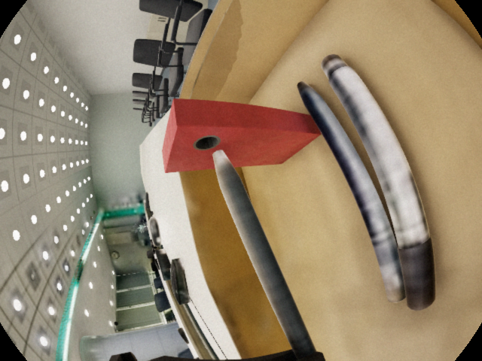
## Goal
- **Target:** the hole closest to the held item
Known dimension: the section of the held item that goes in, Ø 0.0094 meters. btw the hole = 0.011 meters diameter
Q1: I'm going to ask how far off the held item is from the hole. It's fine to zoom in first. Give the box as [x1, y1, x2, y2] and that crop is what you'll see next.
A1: [170, 110, 270, 210]
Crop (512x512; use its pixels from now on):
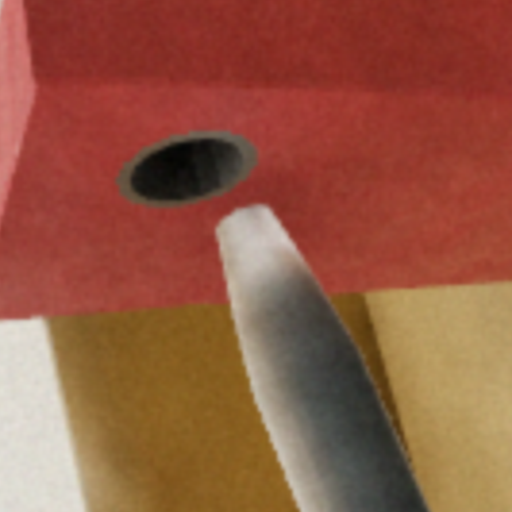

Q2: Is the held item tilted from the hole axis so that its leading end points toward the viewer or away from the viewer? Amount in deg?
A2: 0°

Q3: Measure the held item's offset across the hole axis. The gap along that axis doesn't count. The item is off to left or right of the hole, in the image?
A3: Right

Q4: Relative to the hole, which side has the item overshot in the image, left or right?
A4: Right

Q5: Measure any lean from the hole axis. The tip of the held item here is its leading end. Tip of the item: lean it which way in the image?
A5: Right

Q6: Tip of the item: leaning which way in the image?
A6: Left

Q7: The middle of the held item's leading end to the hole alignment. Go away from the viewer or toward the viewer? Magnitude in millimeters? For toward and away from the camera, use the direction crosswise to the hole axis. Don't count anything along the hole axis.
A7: toward, 6.7 mm

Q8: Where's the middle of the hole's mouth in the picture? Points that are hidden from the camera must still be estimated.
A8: [187, 171]

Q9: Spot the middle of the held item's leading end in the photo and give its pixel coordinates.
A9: [243, 221]

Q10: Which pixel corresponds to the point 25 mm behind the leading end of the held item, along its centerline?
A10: [339, 450]

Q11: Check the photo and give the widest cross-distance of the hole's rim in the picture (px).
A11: 117 px

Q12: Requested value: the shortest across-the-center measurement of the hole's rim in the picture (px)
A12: 57 px

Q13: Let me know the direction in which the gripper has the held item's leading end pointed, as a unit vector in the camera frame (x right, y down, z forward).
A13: [-0.39, -0.88, 0.26]

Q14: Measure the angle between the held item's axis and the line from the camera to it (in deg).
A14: 65°

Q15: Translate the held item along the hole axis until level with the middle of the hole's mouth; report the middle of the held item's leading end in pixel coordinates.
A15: [236, 192]
